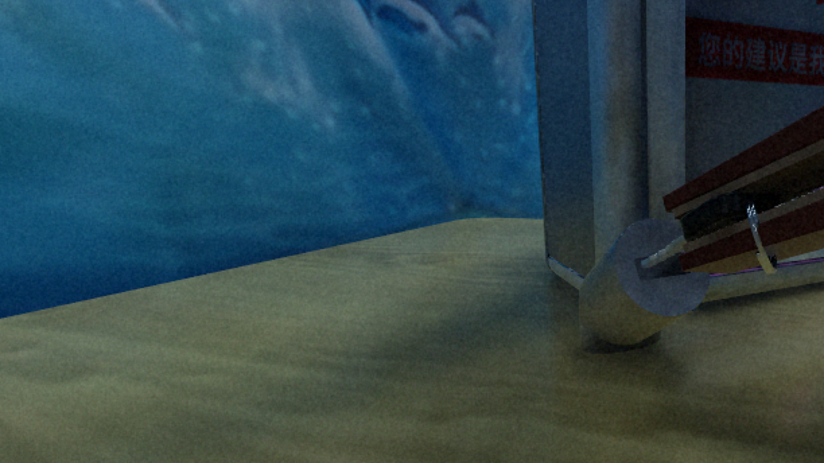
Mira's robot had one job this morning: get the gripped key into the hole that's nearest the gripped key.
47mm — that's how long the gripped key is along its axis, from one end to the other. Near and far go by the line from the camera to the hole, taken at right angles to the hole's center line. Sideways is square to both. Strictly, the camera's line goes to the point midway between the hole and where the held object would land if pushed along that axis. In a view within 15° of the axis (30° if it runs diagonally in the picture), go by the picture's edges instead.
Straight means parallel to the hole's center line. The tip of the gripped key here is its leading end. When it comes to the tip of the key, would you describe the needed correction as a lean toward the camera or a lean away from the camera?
Away
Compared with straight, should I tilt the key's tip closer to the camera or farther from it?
Farther from the camera.
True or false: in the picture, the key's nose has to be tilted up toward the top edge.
False
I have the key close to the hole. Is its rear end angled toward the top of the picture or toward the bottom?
Bottom
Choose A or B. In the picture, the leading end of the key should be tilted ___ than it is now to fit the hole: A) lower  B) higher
A
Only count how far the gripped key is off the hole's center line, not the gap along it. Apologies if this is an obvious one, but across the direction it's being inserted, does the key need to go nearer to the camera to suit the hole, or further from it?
further
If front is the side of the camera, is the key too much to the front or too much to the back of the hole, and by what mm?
Too much to the front, 6.9 mm.
